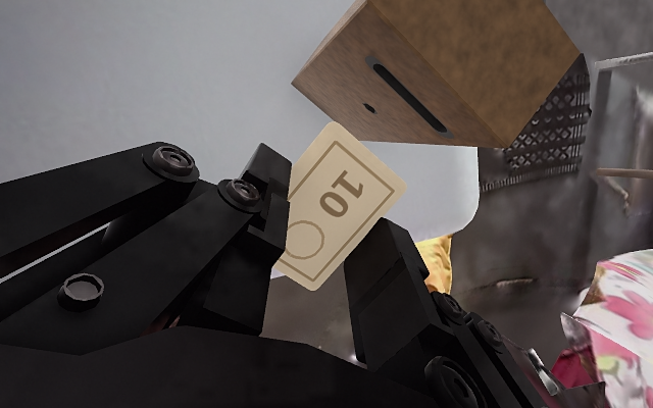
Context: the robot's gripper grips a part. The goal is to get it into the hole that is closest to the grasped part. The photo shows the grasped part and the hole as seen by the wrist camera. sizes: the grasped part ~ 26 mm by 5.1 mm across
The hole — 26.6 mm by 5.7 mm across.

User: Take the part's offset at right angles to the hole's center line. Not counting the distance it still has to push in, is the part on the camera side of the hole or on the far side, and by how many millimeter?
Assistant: On the camera side, 7 mm.

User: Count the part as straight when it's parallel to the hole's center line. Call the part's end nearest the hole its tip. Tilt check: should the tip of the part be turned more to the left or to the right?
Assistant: left

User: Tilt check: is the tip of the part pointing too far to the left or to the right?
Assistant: right

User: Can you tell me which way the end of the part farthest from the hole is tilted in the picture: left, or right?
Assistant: Left

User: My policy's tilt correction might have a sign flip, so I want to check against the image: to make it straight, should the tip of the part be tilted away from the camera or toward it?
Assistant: The tip should be tilted away from the camera.
